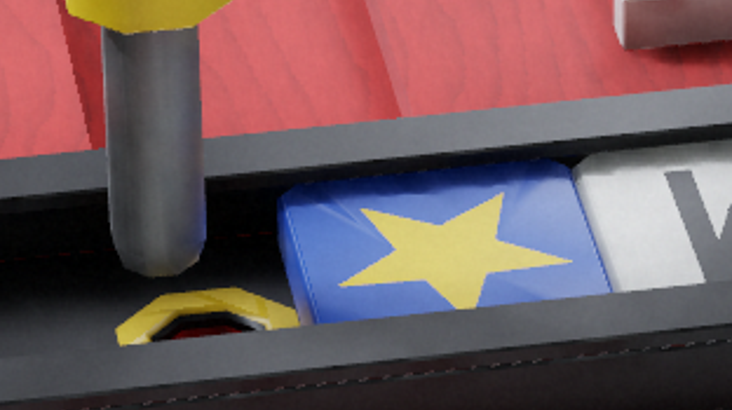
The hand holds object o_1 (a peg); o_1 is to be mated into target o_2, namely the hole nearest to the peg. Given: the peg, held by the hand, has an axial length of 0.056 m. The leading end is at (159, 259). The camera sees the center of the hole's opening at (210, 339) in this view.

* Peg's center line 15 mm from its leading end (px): (153, 127)
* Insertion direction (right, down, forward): [0.01, 0.85, 0.53]
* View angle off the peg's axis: 58°
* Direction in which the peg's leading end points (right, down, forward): [0.01, 0.86, 0.51]
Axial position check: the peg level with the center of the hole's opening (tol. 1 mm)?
No
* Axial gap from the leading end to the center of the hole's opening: 9.7 mm
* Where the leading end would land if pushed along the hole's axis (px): (163, 341)
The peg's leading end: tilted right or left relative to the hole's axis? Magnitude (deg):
0°
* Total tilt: 1°
